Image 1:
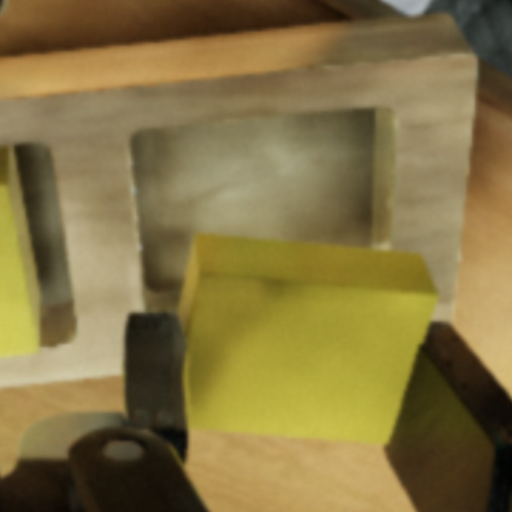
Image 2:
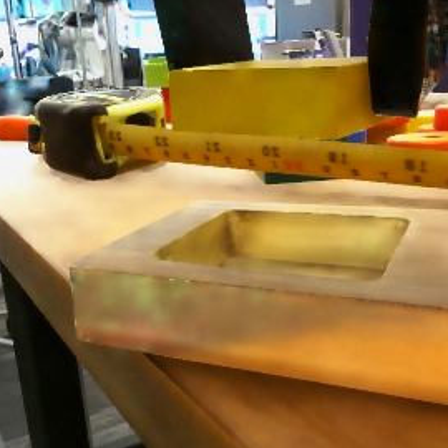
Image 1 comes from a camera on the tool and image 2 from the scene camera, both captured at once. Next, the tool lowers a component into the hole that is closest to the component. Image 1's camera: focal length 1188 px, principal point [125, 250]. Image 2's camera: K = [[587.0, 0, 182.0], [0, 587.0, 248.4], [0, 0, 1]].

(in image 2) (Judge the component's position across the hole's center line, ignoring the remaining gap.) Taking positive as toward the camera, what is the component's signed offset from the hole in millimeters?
-2 mm
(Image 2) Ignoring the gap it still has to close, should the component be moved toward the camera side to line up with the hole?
Yes
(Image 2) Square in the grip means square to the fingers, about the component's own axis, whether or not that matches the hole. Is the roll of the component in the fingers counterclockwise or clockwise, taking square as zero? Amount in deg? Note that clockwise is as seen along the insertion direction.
4 degrees clockwise
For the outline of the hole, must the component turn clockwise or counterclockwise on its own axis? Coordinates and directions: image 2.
counterclockwise
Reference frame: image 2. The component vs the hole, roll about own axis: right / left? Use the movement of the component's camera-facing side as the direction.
left
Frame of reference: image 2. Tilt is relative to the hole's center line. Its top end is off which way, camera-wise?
Toward the camera.
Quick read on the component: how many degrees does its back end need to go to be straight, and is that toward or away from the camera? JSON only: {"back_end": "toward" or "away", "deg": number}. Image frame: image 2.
{"back_end": "away", "deg": 3}
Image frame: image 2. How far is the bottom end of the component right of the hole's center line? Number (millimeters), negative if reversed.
0
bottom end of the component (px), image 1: [288, 318]
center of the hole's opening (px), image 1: [263, 226]
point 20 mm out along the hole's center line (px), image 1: [284, 303]
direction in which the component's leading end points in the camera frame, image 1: [-0.02, -0.53, 0.85]
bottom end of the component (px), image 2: [285, 124]
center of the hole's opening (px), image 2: [286, 238]
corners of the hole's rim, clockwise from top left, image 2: [143, 261], [228, 209], [411, 217], [380, 284]
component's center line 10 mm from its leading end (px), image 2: [285, 66]
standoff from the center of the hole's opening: 21 mm
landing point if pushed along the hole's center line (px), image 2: [287, 234]
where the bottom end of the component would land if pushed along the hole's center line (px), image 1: [267, 238]
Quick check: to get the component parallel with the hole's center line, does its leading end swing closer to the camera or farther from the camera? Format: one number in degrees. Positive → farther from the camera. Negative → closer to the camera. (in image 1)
-2
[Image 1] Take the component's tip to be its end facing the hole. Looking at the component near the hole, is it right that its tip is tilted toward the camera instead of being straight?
No
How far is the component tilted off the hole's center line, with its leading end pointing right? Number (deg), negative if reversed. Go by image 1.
1
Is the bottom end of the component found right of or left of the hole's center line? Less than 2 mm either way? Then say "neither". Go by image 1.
neither
